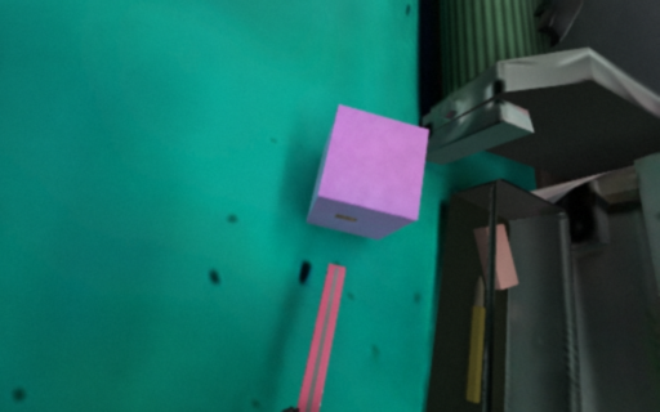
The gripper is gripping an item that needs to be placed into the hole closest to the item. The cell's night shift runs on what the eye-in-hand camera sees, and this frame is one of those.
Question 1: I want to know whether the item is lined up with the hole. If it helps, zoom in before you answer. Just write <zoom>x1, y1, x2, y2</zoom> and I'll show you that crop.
<zoom>260, 180, 410, 330</zoom>
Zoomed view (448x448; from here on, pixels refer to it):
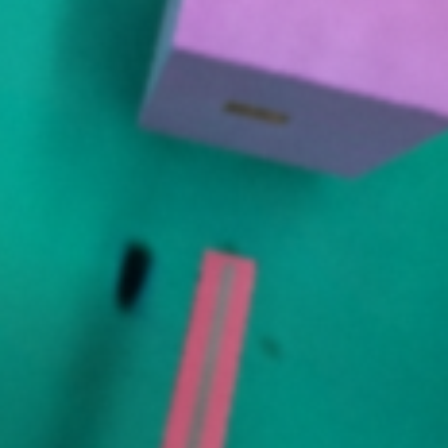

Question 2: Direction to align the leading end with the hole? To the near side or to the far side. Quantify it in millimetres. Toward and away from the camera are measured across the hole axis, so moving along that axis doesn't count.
Can't tell exactly from this view: probably between 8.0 mm to the near side and 4.0 mm to the far side. A closer look or another angle would help.

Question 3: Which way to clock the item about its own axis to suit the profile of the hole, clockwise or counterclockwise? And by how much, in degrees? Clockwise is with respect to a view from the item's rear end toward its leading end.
Can't tell exactly from this view: probably between 19° clockwise and 15° counterclockwise. I'd look again from closer, or from another side.

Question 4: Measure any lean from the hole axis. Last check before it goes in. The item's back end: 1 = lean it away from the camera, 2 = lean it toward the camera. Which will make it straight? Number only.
1

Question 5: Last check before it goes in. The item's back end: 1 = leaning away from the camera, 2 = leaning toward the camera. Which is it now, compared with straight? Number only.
2
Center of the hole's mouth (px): (256, 113)
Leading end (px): (230, 259)
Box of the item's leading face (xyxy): [202, 247, 258, 270]
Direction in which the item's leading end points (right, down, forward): [0.20, -0.84, 0.51]
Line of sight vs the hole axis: 74°
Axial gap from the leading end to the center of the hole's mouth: 30.0 mm
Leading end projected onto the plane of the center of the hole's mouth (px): (258, 113)
